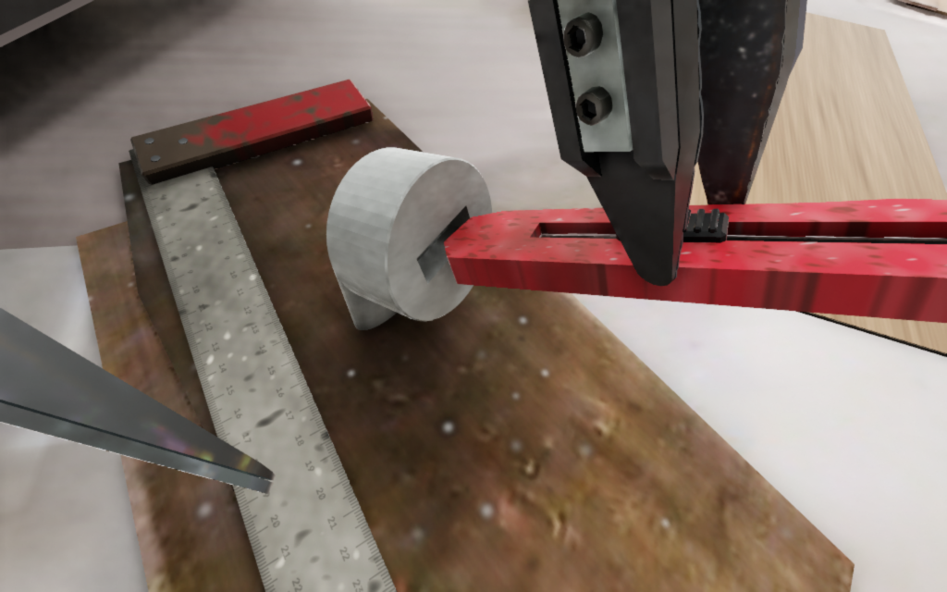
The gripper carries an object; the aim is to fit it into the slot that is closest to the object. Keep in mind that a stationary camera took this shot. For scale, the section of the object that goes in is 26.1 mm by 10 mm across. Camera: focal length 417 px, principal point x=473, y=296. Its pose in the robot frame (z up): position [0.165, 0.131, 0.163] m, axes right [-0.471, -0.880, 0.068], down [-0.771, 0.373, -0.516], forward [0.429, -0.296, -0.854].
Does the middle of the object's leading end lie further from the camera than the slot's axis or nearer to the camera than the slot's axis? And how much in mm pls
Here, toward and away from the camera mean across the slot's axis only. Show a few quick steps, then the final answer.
Leading end at x=456, y=246, slot at x=447, y=243
Gap along the axis ≈ 3.9 mm
Pushed straight in, it lands at x=447, y=243
Its miss has a component of 0.3 px nearer to the camera
Scale that way ≈ 1.78 px/mm
Offset = 0.3 / 1.78 = 0.2 mm
Answer: nearer, 0.2 mm
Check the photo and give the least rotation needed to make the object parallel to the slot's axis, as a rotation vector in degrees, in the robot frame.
[1, -8, -9]
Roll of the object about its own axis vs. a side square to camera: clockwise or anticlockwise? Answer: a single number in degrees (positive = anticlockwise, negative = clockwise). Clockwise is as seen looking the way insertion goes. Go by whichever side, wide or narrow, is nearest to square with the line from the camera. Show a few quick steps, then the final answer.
Across its leading end, its midline runs from x=451, y=233 to x=460, y=259
Square to the camera, that would run from x=456, y=231 to x=455, y=261
So it's rolled about 35° anticlockwise
Answer: +35
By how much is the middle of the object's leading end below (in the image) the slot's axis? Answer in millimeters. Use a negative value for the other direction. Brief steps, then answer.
Leading end at x=456, y=246, slot at x=447, y=243
Gap along the axis ≈ 3.9 mm
Pushed straight in, it lands at x=447, y=243
Its miss has a component of 0.1 px toward the top of the picture
Scale that way ≈ 3.01 px/mm
Offset = 0.1 / 3.01 = 0.0 mm
Answer: 0.0
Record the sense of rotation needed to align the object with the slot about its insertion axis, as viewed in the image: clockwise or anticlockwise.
anticlockwise
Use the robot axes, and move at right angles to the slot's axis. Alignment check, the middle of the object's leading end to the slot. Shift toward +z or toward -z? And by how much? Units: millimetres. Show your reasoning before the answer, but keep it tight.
Move toward the bottom of the picture ≈ 0.0 mm, along [-0.55, 0.58, -0.60]
Move further from the camera ≈ 0.1 mm, along [0.08, -0.68, -0.73]
z: 0.0 × -0.6 + 0.1 × -0.73 = -0.1 mm
Answer: -z, 0.1 mm
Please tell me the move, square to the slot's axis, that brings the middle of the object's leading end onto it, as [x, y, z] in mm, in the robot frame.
[0.0, -0.1, -0.1]
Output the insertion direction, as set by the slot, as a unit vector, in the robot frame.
[0.83, 0.45, -0.33]
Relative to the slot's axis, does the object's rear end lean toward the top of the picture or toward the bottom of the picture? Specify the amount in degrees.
up, 12°
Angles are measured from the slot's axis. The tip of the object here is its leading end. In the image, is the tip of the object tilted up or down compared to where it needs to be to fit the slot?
down
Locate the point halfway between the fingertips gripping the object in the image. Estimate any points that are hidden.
x=693, y=245
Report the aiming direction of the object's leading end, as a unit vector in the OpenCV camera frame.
[-0.85, -0.09, 0.52]
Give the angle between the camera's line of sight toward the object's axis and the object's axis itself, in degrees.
56°
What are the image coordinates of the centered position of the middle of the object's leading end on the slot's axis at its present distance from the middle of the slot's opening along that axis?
x=456, y=246
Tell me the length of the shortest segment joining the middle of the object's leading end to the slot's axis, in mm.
0.2 mm
